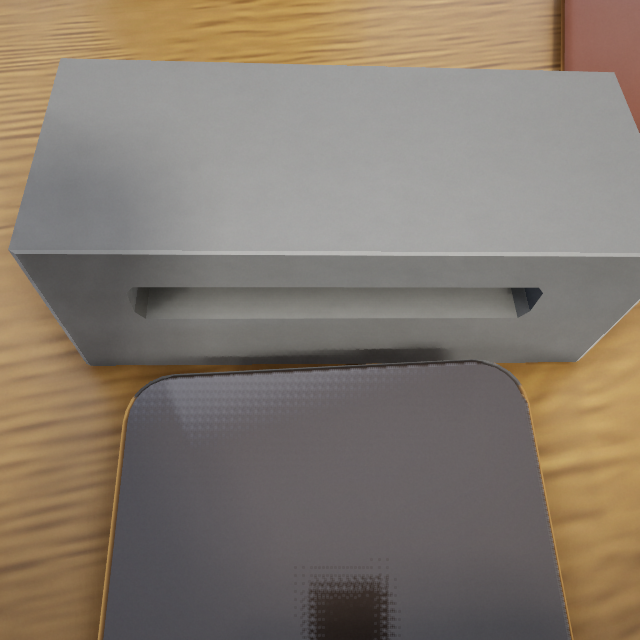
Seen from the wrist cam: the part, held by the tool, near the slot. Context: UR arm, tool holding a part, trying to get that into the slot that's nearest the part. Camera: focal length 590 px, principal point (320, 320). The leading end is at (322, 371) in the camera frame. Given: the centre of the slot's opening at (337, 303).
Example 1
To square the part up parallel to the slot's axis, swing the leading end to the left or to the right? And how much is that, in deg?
0 degrees

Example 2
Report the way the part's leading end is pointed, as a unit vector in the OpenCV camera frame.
[-0.03, -0.90, 0.42]

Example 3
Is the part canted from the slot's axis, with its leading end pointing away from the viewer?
No

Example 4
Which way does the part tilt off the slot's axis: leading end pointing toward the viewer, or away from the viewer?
Toward

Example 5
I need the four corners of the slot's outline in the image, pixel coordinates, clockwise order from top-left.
(123, 287), (547, 287), (525, 317), (137, 318)

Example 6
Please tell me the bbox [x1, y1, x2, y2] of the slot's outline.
[123, 287, 547, 318]

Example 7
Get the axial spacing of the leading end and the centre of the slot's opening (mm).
10.5 mm

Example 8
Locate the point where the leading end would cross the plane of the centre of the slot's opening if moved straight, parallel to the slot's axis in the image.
(320, 323)

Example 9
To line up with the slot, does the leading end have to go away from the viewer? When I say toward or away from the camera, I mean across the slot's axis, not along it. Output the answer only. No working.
No

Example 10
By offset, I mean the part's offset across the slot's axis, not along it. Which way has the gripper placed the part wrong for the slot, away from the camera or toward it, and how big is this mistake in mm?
Away from the camera, 7.6 mm.

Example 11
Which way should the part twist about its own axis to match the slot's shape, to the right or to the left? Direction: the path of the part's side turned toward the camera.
Right

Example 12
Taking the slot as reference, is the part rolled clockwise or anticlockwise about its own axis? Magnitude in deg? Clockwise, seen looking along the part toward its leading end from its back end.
Anticlockwise, 7 degrees

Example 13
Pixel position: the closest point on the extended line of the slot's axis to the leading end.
(340, 353)
